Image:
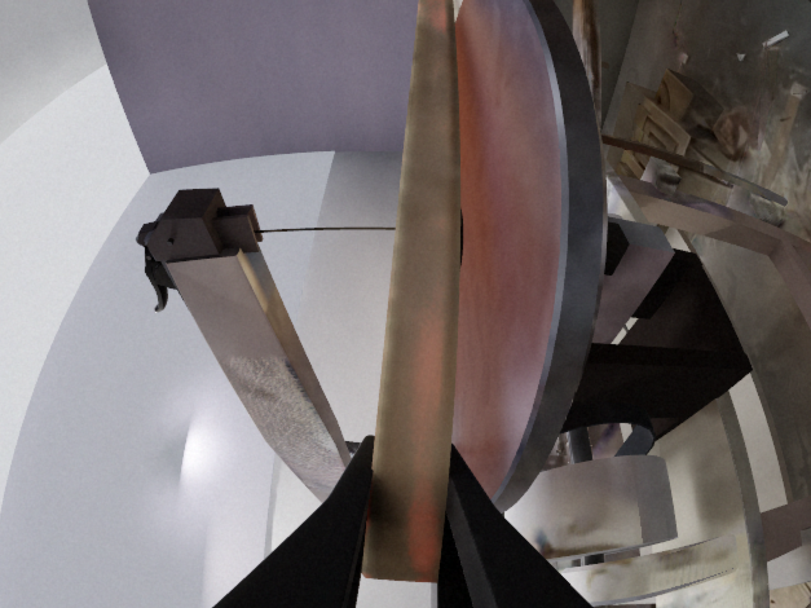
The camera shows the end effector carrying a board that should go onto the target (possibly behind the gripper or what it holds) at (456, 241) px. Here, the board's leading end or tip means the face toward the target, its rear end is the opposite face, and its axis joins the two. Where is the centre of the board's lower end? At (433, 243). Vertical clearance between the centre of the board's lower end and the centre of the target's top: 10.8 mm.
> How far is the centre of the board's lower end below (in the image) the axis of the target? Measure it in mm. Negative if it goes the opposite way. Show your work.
Leading end at (433, 243), target at (456, 241)
Gap along the axis ≈ 10.8 mm
Pushed straight on, it lands at (456, 244)
Its miss has a component of 3.2 px toward the bottom of the picture
Scale that way ≈ 2.11 px/mm
Offset = 3.2 / 2.11 = 1.5 mm
=> 1.5

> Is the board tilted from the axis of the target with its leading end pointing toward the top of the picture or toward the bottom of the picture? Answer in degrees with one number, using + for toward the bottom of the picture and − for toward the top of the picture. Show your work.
Leading end at (433, 243)
10 mm back along its center line: (412, 241)
If it were straight, that would be at (412, 243)
The difference has a component of 1.6 px toward the top of the picture
At about 2.13 px/mm, that's 1.6 / 2.13 = 0.8 mm
Its rear end leans asin(0.8 / 10) = 5° that way, so its leading end points toward the bottom of the picture
=> 5

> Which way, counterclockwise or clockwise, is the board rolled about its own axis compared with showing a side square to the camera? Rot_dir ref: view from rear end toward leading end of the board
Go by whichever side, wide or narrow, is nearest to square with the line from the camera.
counterclockwise

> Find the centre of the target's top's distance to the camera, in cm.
18.6 cm

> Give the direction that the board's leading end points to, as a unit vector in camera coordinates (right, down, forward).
[1.00, 0.10, 0.00]

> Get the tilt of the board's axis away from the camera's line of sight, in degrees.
85
